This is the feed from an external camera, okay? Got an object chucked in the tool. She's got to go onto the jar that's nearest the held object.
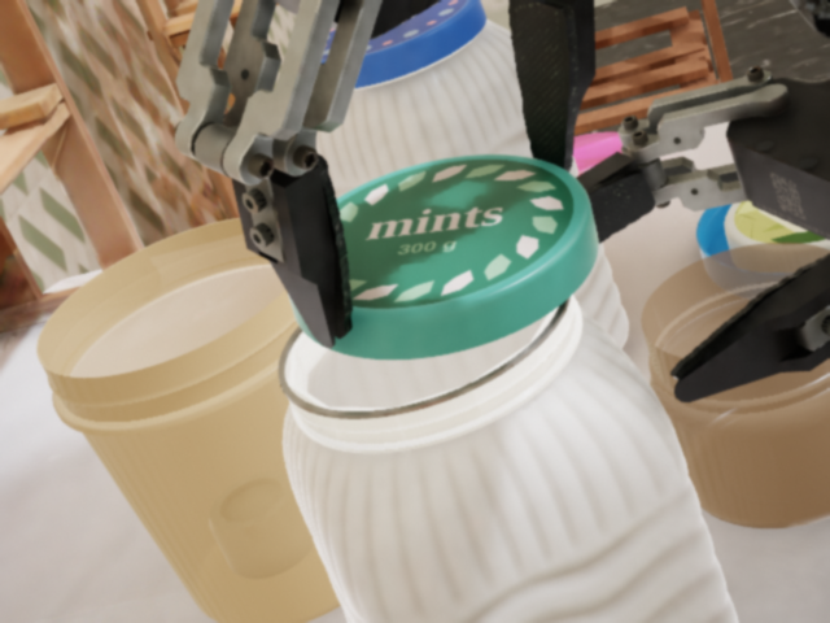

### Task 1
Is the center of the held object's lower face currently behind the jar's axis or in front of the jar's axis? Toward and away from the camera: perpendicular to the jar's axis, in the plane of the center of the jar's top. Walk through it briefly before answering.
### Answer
Lower end at (443, 267), jar at (421, 321)
Gap along the axis ≈ 8.5 mm
Pushed straight on, it lands at (452, 292)
Its miss has a component of 16.7 px away from the viewer
Scale that way ≈ 1.64 px/mm
Offset = 16.7 / 1.64 = 10.2 mm
Answer: Behind
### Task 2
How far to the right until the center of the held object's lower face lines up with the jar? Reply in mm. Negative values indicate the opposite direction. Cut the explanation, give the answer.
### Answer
-11.1
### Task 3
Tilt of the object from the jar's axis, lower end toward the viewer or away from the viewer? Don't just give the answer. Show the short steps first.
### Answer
Lower end at (443, 267)
10 mm back along its center line: (435, 237)
If it were straight, that would be at (432, 236)
The difference has a component of 1.0 px toward the viewer
At about 1.5 px/mm, that's 1.0 / 1.5 = 0.7 mm
Its back end leans asin(0.7 / 10) = 4° that way, so its lower end points away from the viewer
Answer: Away
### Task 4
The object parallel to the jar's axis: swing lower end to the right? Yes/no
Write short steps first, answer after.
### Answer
Lower end at (443, 267)
10 mm back along its center line: (435, 237)
If it were straight, that would be at (432, 236)
The difference has a component of 2.9 px to the right
At about 3.6 px/mm, that's 2.9 / 3.6 = 0.8 mm
Its back end leans asin(0.8 / 10) = 5° that way, so its lower end points to the left
Answer: Yes
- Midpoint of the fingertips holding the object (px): (447, 281)
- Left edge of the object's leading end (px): (293, 311)
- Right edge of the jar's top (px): (566, 267)
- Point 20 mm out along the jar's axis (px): (398, 261)
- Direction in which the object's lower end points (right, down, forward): [0.23, 0.82, 0.52]
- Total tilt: 6°
